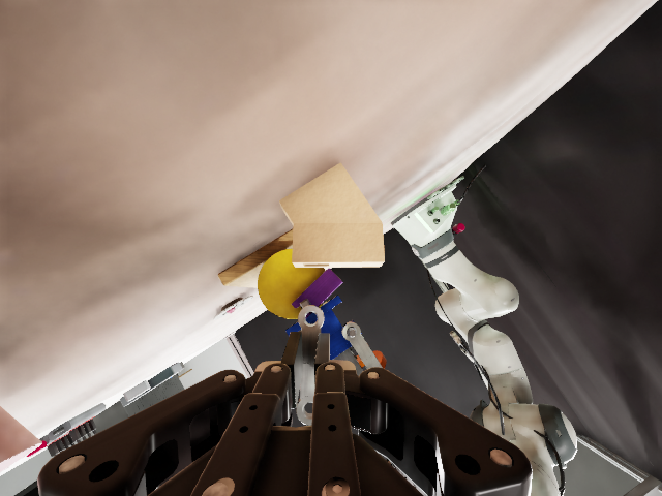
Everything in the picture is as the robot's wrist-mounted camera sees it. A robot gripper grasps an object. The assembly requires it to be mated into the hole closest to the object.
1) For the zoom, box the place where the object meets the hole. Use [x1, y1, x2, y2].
[170, 210, 400, 440]
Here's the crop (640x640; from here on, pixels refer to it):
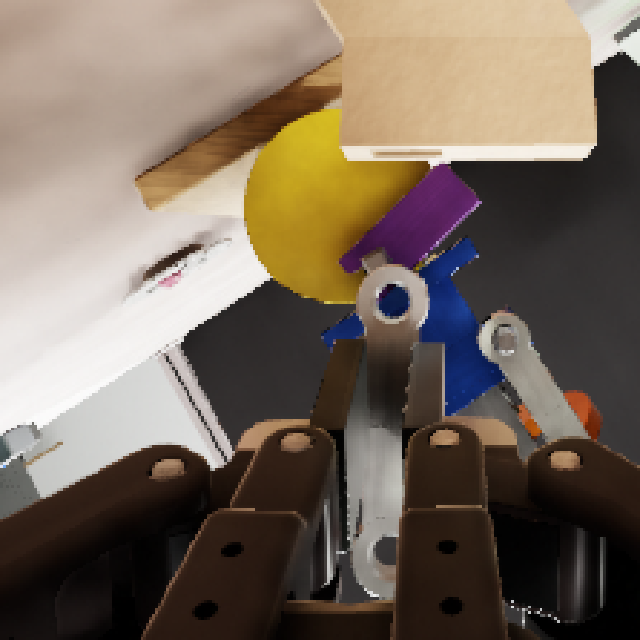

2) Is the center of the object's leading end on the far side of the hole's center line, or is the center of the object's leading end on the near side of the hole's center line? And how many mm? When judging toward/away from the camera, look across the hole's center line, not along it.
Can't tell exactly from this view: probably between 13.0 mm to the near side and 1.0 mm to the far side. I'd look again from closer, or from another side.

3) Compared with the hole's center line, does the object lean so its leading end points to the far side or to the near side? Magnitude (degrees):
Near side, 6°

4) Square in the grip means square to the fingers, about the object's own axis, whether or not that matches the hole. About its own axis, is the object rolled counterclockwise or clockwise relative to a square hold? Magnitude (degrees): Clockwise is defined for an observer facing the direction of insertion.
0°

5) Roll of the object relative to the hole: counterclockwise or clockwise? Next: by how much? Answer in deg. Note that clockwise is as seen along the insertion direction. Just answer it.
Clockwise, 1°

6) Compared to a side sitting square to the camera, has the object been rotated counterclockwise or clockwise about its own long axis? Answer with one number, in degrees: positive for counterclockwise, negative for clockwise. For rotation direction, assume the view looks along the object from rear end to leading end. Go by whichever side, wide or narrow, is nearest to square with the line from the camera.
4
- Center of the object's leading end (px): [393, 264]
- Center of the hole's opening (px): [407, 153]
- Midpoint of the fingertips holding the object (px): [391, 389]
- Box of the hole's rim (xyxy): [369, 150, 443, 157]
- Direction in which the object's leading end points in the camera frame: [0.00, -0.98, 0.18]
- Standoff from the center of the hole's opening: 26.7 mm
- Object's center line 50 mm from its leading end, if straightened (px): [389, 510]
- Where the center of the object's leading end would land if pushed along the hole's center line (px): [395, 149]
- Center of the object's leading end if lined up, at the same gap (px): [405, 266]
